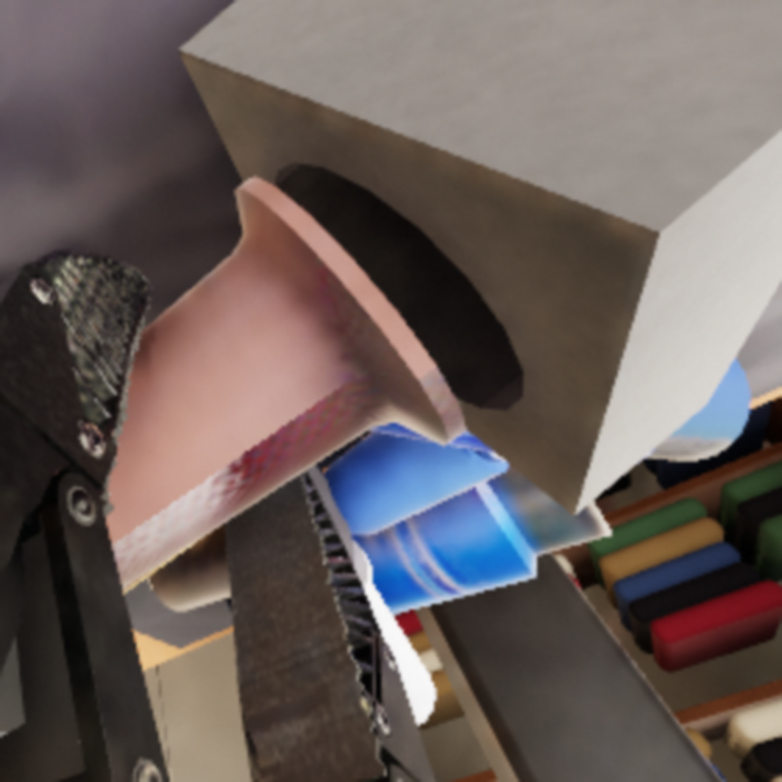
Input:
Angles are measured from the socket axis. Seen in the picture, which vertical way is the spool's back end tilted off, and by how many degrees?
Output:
Up, 4°

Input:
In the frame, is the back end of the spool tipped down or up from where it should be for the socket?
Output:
up

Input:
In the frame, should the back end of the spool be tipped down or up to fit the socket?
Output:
down

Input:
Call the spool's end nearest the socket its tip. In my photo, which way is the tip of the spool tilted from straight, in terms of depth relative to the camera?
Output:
Toward the camera

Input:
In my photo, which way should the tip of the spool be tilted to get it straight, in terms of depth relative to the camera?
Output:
Away from the camera

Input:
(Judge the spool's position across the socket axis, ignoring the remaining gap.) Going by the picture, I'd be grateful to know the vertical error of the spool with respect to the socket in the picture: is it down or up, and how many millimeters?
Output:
Up, 3 mm

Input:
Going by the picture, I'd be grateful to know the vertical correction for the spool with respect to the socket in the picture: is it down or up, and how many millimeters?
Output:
Down, 3 mm

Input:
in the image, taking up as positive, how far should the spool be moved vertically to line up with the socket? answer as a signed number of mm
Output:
-3 mm
